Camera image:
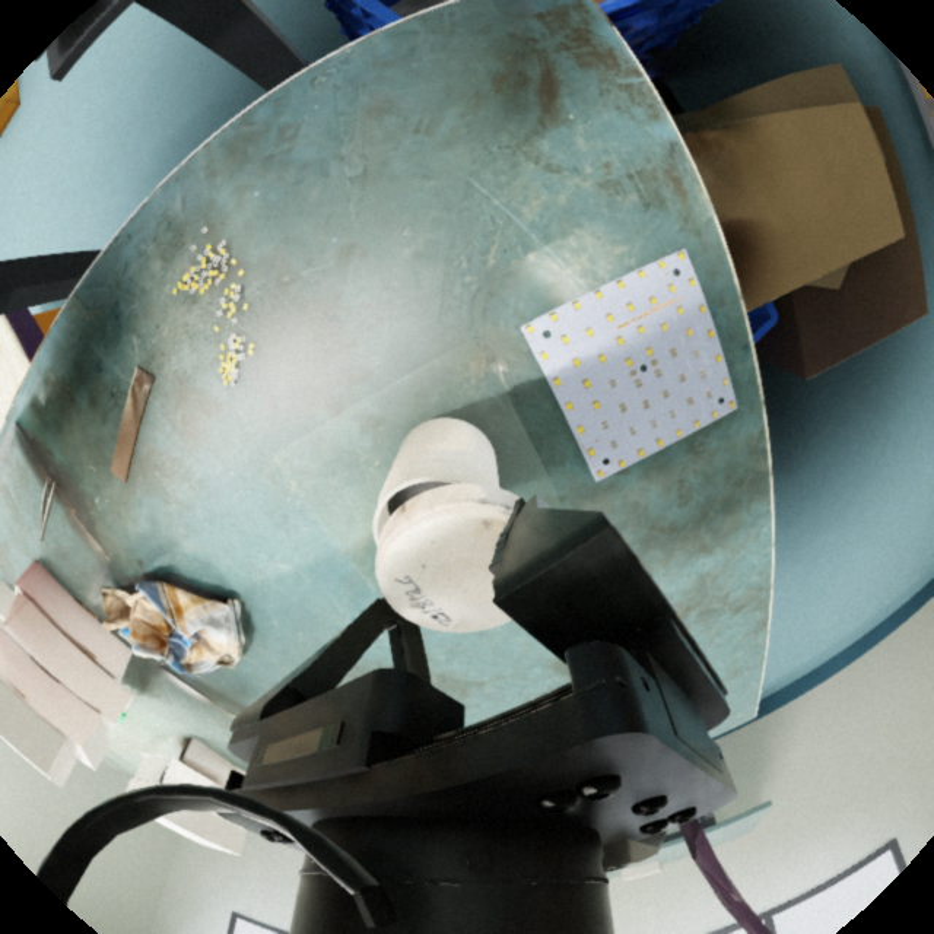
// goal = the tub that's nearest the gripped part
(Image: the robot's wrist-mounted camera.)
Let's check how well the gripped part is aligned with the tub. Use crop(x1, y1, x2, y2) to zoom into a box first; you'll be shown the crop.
crop(290, 390, 620, 720)
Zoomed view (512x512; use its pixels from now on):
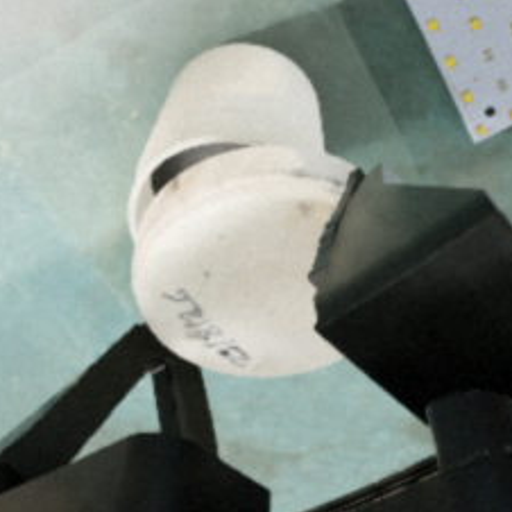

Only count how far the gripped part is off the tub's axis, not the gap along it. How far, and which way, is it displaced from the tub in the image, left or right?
10.7 mm right

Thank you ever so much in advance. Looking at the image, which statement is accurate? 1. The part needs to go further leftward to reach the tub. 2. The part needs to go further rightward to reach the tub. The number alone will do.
1

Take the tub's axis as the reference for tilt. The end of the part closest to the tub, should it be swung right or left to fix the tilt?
It should be swung right.

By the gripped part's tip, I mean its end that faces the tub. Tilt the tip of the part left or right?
Right

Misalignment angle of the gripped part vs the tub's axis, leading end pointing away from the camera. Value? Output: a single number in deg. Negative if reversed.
-5

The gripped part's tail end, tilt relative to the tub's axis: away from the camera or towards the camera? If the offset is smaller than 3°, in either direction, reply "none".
away

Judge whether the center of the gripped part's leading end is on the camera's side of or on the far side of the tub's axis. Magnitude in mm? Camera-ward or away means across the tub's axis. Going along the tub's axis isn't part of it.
4.0 mm to the camera's side

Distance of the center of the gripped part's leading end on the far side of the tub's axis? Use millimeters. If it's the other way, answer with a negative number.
-4.0
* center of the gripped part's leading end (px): [267, 252]
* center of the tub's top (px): [227, 225]
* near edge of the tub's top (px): [233, 135]
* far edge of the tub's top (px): [222, 300]
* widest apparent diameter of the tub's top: 201 px
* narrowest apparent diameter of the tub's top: 163 px
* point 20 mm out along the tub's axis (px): [220, 274]
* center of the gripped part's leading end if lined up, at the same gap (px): [222, 261]
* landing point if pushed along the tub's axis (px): [269, 216]
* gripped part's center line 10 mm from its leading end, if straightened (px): [266, 279]
